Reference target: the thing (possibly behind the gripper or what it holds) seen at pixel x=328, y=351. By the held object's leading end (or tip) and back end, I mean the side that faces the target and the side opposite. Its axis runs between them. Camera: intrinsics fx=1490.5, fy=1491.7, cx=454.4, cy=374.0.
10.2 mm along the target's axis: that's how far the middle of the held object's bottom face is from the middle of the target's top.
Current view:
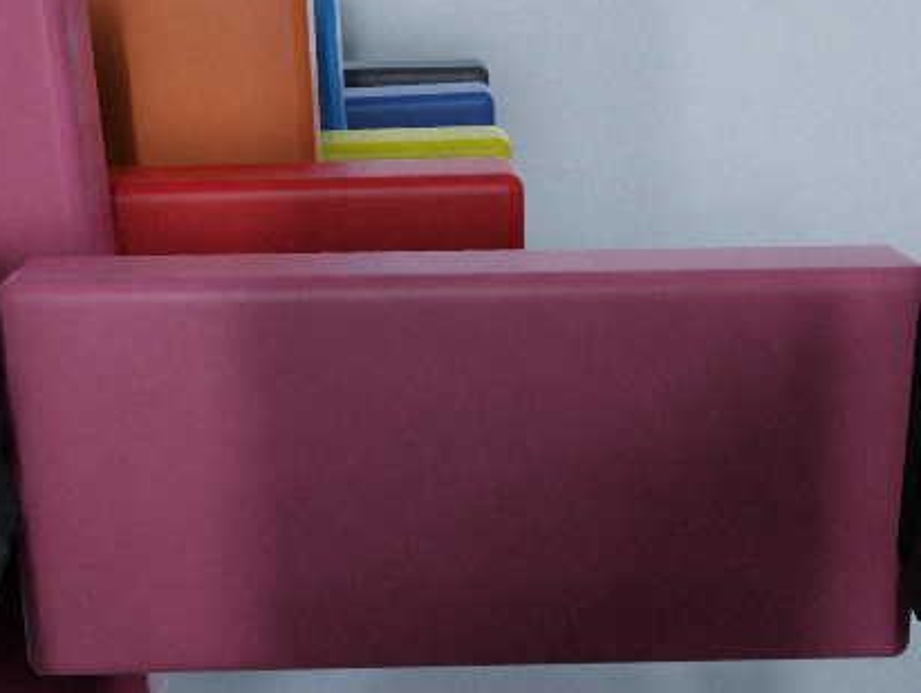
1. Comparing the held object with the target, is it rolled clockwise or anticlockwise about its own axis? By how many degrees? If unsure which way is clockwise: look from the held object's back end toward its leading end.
0 deg

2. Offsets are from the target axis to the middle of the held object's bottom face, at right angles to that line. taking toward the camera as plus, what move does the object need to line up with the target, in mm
+1 mm

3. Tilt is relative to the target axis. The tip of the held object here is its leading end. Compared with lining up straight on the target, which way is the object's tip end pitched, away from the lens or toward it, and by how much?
Away from the lens, 2°

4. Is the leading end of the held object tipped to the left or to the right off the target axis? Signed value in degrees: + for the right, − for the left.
0

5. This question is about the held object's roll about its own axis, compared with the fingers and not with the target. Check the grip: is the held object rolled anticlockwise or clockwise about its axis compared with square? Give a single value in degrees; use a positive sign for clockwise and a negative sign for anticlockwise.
-1

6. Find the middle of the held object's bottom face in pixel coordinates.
(465, 436)

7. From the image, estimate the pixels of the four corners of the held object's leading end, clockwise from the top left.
(23, 254), (899, 240), (872, 604), (58, 621)

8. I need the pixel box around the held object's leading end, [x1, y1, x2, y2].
[23, 240, 899, 621]

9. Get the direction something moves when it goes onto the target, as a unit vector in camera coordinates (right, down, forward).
[-0.03, -0.32, 0.95]

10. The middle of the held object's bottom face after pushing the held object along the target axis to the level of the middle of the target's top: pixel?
(459, 373)

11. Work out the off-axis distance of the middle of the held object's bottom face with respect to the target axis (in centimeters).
0.8 cm
